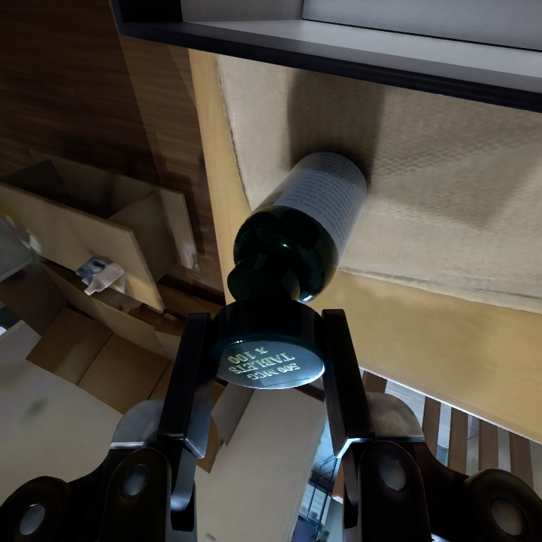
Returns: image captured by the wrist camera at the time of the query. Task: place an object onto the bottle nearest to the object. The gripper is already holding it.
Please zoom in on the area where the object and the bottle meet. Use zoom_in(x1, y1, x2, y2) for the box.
zoom_in(180, 210, 390, 420)
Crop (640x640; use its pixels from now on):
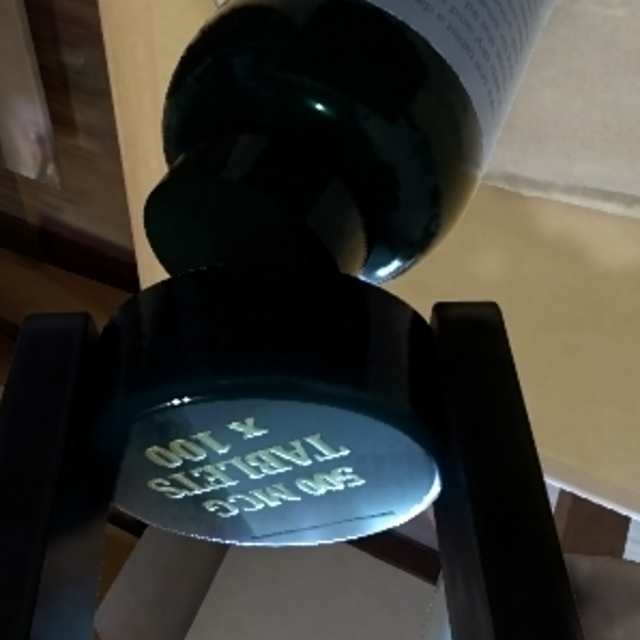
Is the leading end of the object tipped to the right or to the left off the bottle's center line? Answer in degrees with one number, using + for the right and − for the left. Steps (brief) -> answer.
Leading end at [269, 364]
10 mm back along its center line: [266, 444]
If it were straight, that would be at [230, 435]
The difference has a component of 35.5 px to the right
At about 9.21 px/mm, that's 35.5 / 9.21 = 3.9 mm
Its tail end leans asin(3.9 / 10) = 23° that way, so its leading end points to the left
Answer: -23
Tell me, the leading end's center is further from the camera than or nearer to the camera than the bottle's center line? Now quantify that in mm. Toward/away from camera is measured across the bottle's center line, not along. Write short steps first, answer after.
Leading end at [269, 364], bottle at [240, 262]
Gap along the axis ≈ 14.1 mm
Pushed straight on, it lands at [316, 278]
Its miss has a component of 25.0 px nearer to the camera
Scale that way ≈ 4.38 px/mm
Offset = 25.0 / 4.38 = 5.7 mm
Answer: nearer, 5.7 mm
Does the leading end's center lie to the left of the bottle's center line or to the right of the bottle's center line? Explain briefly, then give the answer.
Leading end at [269, 364], bottle at [240, 262]
Gap along the axis ≈ 14.1 mm
Pushed straight on, it lands at [316, 278]
Its miss has a component of 73.8 px to the right
Scale that way ≈ 7.59 px/mm
Offset = 73.8 / 7.59 = 9.7 mm
Answer: right
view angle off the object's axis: 59°
